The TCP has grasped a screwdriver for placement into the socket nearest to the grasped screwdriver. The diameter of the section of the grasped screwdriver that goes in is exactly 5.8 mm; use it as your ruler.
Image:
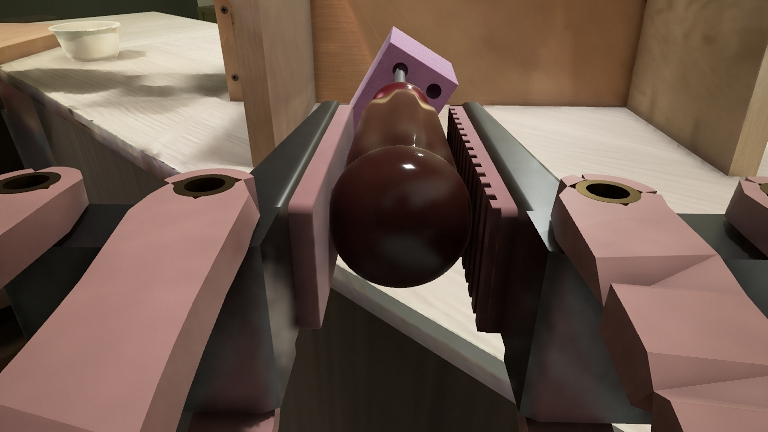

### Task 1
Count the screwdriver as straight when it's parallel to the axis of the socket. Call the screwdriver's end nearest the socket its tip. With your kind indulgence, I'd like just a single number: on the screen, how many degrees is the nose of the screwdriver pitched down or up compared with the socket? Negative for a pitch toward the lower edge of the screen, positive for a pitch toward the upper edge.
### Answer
-6°
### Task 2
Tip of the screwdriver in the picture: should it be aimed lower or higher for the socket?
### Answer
higher
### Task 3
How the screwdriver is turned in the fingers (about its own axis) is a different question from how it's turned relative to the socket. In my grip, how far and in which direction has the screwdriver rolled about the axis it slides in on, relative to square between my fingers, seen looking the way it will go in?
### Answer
22° clockwise
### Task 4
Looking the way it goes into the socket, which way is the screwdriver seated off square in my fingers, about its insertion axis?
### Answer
Clockwise
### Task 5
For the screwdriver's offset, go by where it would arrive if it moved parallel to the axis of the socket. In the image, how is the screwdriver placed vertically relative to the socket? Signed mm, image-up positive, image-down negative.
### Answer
+1.9 mm
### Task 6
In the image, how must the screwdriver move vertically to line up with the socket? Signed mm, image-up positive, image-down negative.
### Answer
-1.9 mm
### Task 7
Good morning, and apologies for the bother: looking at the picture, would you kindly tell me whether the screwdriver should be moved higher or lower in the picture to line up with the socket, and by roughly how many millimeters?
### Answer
Lower, by 1.9 mm
